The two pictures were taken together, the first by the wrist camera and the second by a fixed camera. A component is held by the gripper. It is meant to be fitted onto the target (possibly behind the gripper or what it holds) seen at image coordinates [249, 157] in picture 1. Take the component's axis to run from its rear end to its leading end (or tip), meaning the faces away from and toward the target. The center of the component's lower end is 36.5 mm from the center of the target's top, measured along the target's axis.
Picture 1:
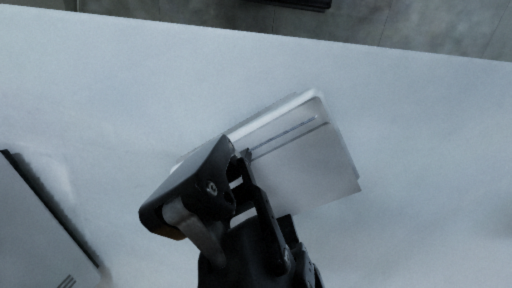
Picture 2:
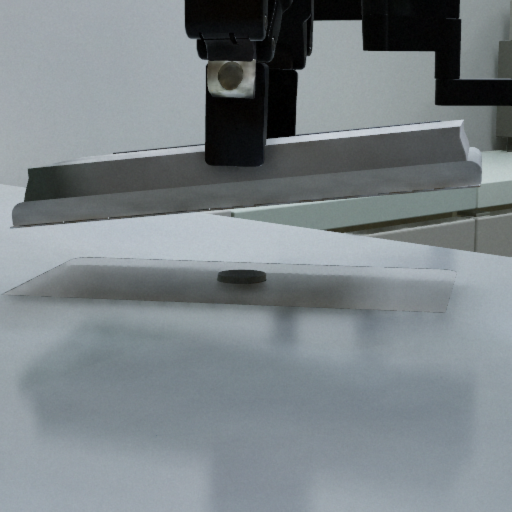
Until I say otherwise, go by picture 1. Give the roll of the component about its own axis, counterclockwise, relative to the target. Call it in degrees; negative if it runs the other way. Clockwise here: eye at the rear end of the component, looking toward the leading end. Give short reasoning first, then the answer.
Across its leading end, its midline runs from (196, 200) to (339, 132)
Matched to the target, that would run from (194, 199) to (340, 134)
So it's rolled about 2° counterclockwise
Answer: 2
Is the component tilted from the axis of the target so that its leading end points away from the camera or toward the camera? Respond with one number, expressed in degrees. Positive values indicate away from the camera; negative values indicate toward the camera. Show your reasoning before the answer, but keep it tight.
If it were straight, the component would be seen about 30° from end-on
It's seen about 32° from end-on
Its rear end leans 32 - 30 = 2° away from the camera, so its leading end points toward the camera
Answer: -2
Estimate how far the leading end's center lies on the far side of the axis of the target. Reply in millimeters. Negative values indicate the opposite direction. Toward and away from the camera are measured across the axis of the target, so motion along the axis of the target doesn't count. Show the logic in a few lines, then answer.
Picture 1: leading end at (257, 171), target at (249, 157)
Picture 2: leading end at (260, 195), target at (240, 281)
Let g be the gap along the axis, d the offset away from picture 1's camera, and s the offset to the right in picture 1
s ≈ 9.9 mm
In picture 1 it looks 13.7 mm out along the axis: 0.42 g + 0.9 d - 0.05 s = 13.7
In picture 2 it looks 34.8 mm out along the axis: 0.98 g - 0.13 d - 0.13 s = 34.8
Solving: g = 36.6 mm, d = -1.3 mm
Answer: -1.3
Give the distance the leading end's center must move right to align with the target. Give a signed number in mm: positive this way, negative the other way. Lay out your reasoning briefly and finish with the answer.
Leading end at (257, 171), target at (249, 157)
Gap along the axis ≈ 36.5 mm
Pushed straight on, it lands at (257, 157)
Its miss has a component of 7.7 px right
Scale that way ≈ 0.78 px/mm
Offset = 7.7 / 0.78 = 9.9 mm
Answer: -9.9
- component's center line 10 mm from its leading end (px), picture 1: (257, 176)
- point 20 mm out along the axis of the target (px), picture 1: (249, 165)
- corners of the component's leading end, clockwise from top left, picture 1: (168, 169), (316, 82), (359, 174), (220, 228)
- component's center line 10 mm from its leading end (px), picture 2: (258, 171)
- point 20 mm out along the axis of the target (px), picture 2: (240, 233)
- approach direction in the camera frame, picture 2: [0.00, 0.99, 0.16]
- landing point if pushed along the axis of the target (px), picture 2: (260, 284)
